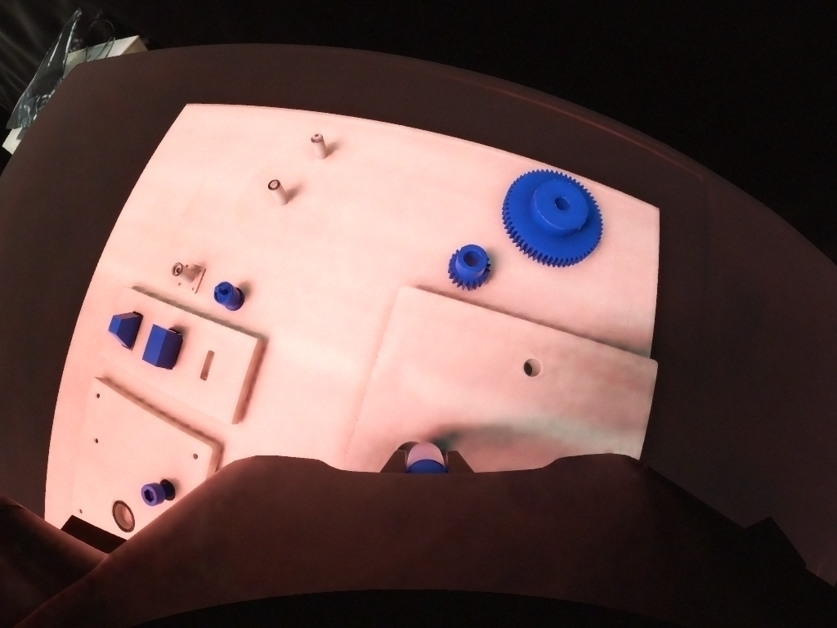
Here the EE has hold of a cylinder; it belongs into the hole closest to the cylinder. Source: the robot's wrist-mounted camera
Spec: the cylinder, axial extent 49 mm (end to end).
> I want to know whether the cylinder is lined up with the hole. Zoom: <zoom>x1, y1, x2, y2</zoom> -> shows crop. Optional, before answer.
<zoom>370, 410, 470, 510</zoom>
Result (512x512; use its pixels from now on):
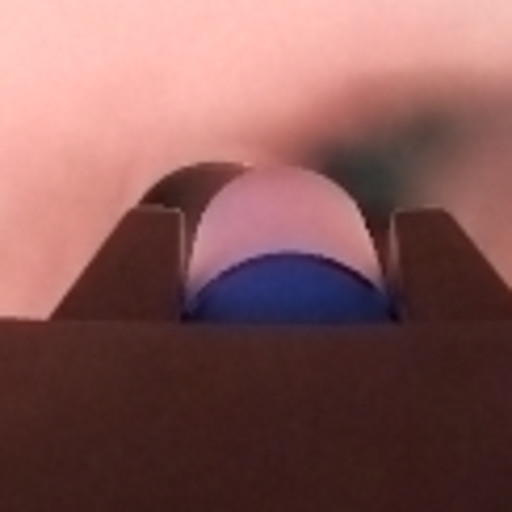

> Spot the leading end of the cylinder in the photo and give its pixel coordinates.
(281, 248)

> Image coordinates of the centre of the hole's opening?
(218, 251)

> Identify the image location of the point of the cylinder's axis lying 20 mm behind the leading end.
(284, 287)

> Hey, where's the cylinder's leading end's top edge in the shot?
(281, 165)

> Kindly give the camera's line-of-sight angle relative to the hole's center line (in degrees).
9°

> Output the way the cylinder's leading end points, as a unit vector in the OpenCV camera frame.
[0.01, 0.22, 0.97]

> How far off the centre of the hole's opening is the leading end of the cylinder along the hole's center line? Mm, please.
Can't tell exactly from nearly end-on: roughly 0 to 14 mm. A look from the side would settle it.

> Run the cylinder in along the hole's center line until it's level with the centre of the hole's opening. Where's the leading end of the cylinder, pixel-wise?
(281, 245)

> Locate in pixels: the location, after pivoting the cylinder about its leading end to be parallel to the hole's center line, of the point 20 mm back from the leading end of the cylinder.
(287, 285)

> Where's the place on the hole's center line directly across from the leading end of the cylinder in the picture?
(217, 254)

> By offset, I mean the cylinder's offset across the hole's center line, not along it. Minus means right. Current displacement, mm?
-5.8 mm

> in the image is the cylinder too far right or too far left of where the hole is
too far right

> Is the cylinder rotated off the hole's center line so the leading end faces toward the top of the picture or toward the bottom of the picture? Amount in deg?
0°

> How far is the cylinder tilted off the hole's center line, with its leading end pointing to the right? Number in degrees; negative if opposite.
1

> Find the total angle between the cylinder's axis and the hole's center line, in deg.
1°
